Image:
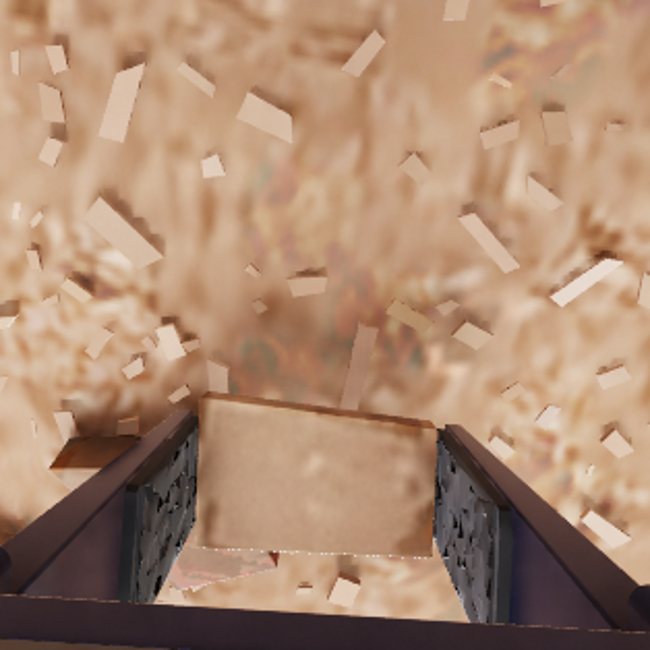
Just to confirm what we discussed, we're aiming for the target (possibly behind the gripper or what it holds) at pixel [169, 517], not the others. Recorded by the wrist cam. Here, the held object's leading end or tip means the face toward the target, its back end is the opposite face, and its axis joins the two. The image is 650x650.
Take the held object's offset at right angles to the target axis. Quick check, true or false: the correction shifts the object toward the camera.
False
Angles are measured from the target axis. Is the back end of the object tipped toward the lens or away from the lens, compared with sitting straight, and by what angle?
Toward the lens, 21°
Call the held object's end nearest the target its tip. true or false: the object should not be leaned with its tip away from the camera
true
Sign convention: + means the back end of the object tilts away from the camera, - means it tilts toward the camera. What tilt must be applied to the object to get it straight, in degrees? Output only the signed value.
+21
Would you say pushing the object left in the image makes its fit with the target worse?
No
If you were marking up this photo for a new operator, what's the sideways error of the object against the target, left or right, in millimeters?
Right, 33.1 mm
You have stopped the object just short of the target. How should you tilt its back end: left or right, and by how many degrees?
Right, 3°
